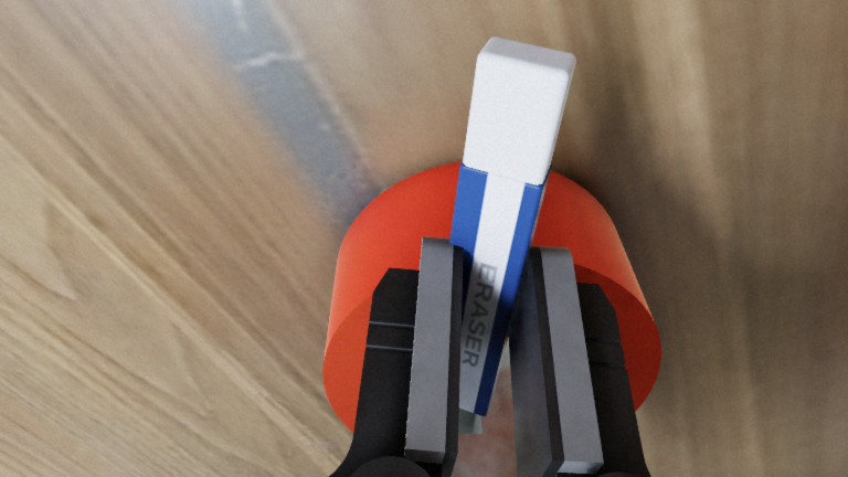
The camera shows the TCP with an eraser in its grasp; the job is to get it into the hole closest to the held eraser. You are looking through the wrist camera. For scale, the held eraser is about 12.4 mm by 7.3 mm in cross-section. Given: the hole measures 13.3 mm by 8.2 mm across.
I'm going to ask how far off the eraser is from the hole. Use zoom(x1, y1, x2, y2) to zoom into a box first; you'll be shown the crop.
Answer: zoom(350, 237, 590, 477)
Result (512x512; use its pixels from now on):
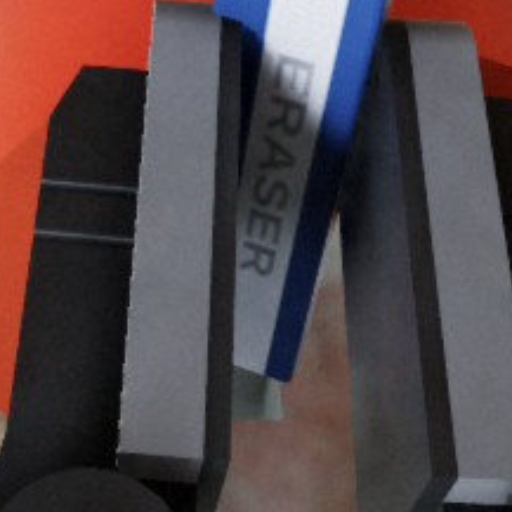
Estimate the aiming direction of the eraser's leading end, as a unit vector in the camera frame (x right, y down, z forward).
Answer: [-0.07, 0.75, 0.66]
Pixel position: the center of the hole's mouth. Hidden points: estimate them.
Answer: (214, 382)
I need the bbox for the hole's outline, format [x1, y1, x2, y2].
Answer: [147, 346, 283, 420]
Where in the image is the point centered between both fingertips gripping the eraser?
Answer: (295, 148)
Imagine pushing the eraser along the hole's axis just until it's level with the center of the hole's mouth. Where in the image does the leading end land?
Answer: (229, 383)
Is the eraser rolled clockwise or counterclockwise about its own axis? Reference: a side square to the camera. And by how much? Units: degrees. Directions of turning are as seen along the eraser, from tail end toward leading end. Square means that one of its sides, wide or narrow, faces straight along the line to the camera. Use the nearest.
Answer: Clockwise, 8°
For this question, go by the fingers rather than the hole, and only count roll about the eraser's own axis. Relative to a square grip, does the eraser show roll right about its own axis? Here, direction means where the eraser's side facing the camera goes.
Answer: No
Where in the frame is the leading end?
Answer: (238, 335)
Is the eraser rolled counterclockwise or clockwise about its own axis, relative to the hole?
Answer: Clockwise
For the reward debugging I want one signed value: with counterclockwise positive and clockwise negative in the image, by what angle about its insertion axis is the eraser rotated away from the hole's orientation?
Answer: -21°
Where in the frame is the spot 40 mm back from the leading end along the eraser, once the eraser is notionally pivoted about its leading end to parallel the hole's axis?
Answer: (300, 20)
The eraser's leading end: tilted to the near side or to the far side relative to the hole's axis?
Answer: Far side
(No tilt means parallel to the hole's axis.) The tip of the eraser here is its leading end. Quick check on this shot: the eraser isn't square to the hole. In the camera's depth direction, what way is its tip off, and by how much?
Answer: Away from the camera, 2°
